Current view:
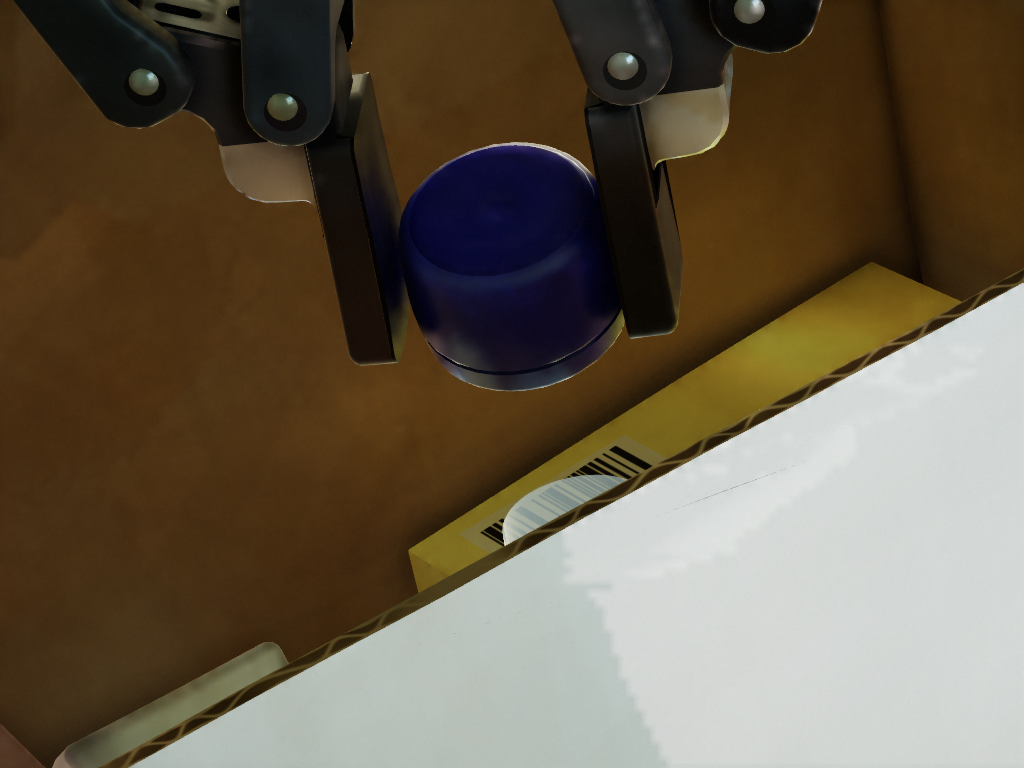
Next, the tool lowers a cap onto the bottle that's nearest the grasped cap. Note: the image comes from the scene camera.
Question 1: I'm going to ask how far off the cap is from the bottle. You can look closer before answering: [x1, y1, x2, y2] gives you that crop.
[250, 110, 870, 730]
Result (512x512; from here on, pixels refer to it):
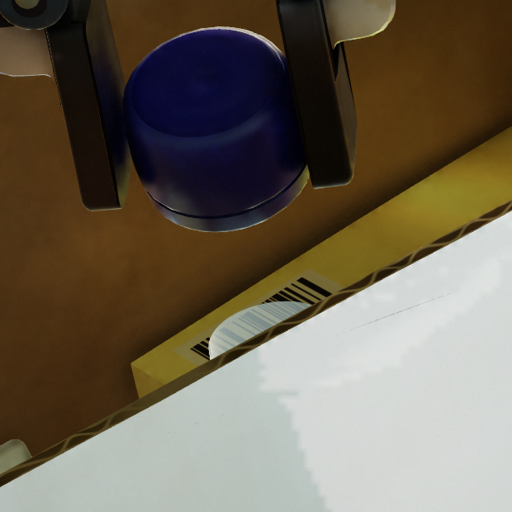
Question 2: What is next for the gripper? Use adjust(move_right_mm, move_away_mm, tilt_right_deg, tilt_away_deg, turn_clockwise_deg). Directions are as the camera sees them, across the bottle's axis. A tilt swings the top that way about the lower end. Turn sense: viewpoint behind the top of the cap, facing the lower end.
adjust(1.2, -7.6, 3, 15, 0)
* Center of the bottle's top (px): (271, 337)
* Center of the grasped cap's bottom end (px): (230, 169)
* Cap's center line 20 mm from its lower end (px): (206, 90)
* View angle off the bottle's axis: 55°
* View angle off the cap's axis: 44°
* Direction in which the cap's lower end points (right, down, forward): [0.20, 0.65, 0.73]
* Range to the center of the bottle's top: 51.6 cm
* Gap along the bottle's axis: 31 mm
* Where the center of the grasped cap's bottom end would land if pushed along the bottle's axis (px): (260, 315)
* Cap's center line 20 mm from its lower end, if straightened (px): (209, 71)
